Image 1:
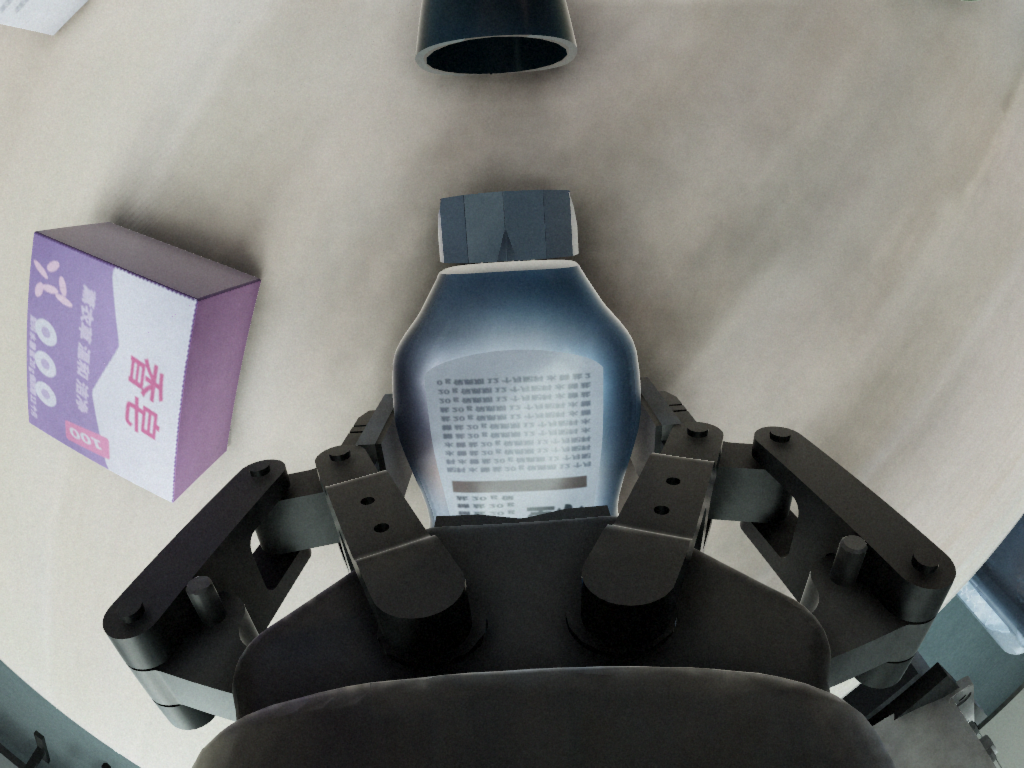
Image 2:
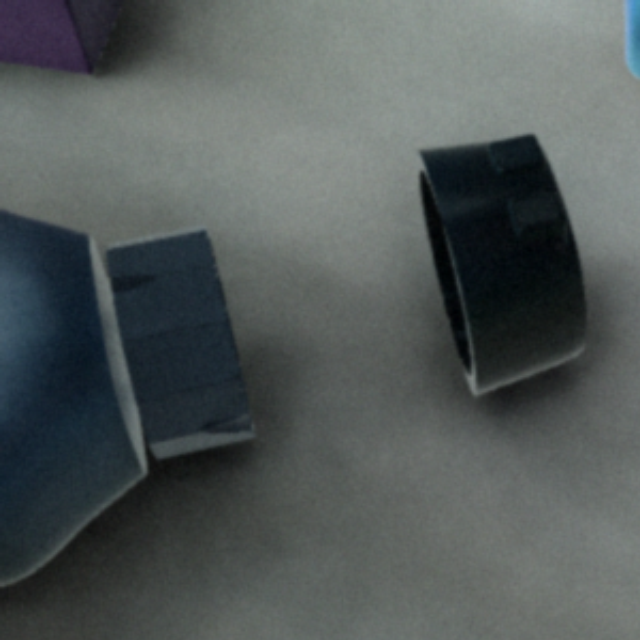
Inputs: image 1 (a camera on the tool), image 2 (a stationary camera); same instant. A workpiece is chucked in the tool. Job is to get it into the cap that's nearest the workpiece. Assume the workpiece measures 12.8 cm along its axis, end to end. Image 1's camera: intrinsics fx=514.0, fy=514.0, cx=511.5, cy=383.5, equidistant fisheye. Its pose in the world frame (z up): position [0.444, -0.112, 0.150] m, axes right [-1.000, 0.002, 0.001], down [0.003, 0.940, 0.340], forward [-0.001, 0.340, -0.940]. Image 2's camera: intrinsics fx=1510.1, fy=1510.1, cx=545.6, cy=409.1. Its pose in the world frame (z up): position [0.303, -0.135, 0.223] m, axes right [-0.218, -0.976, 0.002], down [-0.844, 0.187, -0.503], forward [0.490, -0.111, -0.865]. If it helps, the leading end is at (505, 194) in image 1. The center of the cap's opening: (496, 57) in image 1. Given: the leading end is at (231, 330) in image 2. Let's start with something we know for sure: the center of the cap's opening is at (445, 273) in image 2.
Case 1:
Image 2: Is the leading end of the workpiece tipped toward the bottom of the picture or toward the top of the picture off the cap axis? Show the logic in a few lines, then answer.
Leading end at (231, 330)
30 mm back along its center line: (43, 369)
If it were straight, that would be at (46, 374)
The difference has a component of 5.9 px toward the top of the picture
At about 6.32 px/mm, that's 5.9 / 6.32 = 0.9 mm
Its back end leans asin(0.9 / 30) = 2° that way, so its leading end points toward the bottom of the picture
Answer: Down

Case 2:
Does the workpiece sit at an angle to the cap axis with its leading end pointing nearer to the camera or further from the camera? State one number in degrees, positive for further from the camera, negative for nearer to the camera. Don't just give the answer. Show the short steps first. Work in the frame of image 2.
If it were straight, the workpiece would be seen about 93° from end-on
It's seen about 91° from end-on
Its back end leans 93 - 91 = 2° nearer to the camera, so its leading end points further from the camera
Answer: 2

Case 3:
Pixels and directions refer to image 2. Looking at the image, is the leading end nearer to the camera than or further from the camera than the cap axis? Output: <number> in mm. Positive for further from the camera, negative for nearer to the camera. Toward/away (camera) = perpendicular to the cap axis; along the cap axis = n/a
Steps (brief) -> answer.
Image 2: leading end at (231, 330), cap at (445, 273)
Image 1: leading end at (505, 194), cap at (496, 57)
Let g be the gap along the axis, d the offset away from image 2's camera, and s the offset downward in image 2
s ≈ 1.2 mm
In image 2 it looks 35.8 mm out along the axis: 1.0 g + 0.08 d = 35.8
In image 1 it looks 0.1 mm across the axis (right is positive): -0.56 d + 0.83 s = 0.1
Solving: g = 35.7 mm, d = 1.6 mm
Answer: 1.6
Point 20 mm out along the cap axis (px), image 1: (501, 132)
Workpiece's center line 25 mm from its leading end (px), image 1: (510, 291)
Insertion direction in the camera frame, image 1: [-0.06, -0.93, -0.35]
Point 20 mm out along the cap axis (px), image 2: (325, 301)
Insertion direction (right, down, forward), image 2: [0.96, -0.24, 0.13]
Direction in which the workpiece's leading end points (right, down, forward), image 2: [0.96, -0.21, 0.18]
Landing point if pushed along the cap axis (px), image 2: (446, 280)
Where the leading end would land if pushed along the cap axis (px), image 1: (497, 59)
